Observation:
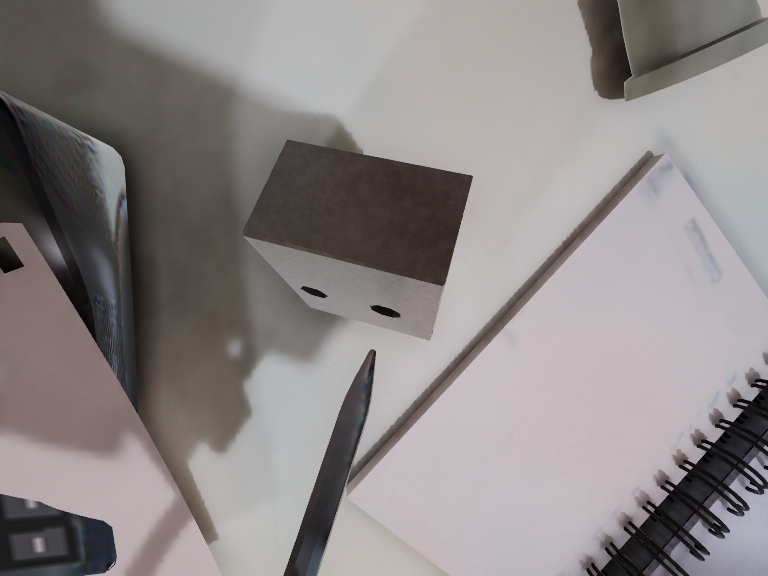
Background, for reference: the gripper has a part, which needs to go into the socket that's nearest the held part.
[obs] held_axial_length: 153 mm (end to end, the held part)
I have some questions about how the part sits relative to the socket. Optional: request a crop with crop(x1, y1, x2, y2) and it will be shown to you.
crop(260, 280, 460, 480)
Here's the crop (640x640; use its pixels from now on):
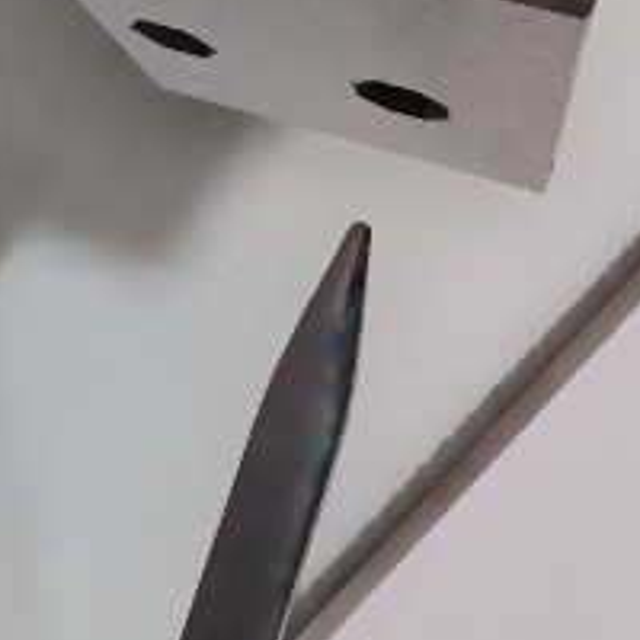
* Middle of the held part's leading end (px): (363, 221)
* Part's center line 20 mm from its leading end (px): (290, 459)
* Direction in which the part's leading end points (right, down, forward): [0.29, -0.92, 0.27]
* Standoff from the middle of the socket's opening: 10.3 mm
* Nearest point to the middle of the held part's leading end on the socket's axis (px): (365, 216)
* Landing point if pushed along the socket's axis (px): (398, 110)
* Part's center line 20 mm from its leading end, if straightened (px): (289, 460)
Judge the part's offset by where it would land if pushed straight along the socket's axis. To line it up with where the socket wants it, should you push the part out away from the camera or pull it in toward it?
Pull in
